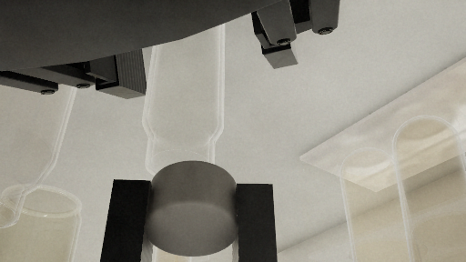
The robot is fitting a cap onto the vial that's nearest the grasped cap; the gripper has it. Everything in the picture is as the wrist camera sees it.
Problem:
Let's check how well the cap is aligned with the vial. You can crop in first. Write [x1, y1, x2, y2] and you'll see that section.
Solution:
[110, 110, 260, 260]
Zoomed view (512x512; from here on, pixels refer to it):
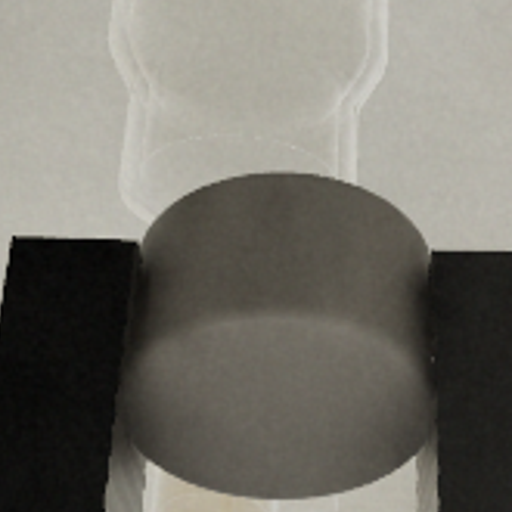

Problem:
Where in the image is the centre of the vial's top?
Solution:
[237, 211]

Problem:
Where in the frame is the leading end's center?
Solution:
[285, 268]

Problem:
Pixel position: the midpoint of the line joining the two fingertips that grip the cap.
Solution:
[284, 298]

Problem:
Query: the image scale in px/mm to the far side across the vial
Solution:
7.2

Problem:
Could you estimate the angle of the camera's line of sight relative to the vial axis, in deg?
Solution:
61

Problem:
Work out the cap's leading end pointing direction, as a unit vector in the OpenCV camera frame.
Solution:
[-0.01, -0.68, 0.74]

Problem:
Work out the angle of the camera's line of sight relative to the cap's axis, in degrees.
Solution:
50

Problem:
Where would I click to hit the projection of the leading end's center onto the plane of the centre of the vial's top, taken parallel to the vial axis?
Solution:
[287, 230]

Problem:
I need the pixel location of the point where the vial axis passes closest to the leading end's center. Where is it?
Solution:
[234, 250]

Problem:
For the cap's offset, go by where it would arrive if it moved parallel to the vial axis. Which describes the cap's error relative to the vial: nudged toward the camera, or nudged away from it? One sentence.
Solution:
It's nudged away from the camera.

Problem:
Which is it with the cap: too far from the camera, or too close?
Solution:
Too far from the camera, 2.2 mm.

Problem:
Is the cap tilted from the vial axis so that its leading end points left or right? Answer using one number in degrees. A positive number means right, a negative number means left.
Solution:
1

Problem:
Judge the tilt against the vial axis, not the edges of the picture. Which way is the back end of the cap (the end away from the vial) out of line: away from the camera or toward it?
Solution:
Toward it

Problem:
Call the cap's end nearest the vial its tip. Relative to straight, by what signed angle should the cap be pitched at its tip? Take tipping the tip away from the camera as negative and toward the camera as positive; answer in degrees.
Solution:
+13°
